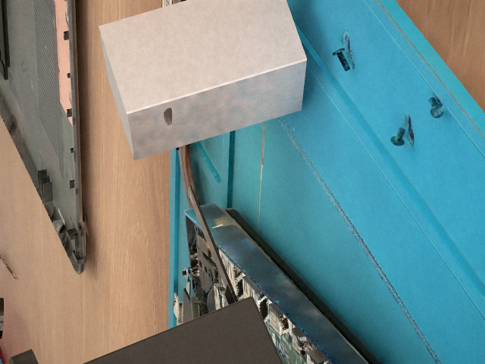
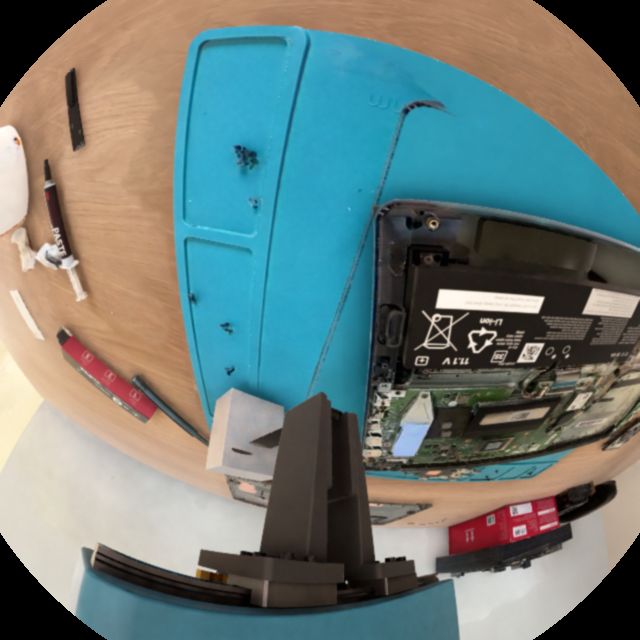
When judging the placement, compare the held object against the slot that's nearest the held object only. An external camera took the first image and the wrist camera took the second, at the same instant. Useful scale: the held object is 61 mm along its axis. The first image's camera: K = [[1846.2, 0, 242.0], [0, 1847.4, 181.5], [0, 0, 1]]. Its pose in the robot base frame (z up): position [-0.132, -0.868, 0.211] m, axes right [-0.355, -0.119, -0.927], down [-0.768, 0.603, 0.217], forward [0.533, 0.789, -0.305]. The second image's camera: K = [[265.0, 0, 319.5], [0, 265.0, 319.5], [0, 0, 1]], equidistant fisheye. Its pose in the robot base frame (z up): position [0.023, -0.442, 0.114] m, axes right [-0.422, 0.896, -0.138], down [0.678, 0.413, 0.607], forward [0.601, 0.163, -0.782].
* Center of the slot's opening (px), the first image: (168, 117)
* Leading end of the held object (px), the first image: (189, 190)
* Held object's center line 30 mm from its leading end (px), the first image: (225, 280)
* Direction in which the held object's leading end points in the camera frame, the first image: [-0.36, -0.91, 0.20]
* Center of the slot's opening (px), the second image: (242, 452)
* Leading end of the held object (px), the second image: (258, 446)
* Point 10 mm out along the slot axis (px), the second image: (249, 449)
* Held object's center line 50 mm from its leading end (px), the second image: (320, 420)
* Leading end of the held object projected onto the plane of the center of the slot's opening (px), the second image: (239, 452)
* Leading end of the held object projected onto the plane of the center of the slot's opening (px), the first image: (165, 116)
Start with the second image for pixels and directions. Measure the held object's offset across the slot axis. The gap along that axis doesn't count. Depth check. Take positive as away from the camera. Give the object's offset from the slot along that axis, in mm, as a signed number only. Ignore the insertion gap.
-1.9
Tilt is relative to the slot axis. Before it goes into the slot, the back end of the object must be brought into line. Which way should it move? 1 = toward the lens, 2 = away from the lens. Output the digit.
1
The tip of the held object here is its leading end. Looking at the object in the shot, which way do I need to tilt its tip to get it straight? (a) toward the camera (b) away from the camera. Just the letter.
b
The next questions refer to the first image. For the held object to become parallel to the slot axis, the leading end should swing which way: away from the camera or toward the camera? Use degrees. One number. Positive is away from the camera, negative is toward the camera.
5
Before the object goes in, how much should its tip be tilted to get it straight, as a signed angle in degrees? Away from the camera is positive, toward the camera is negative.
+5°
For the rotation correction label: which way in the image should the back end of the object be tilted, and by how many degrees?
Left, 3°
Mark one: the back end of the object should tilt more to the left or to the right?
left
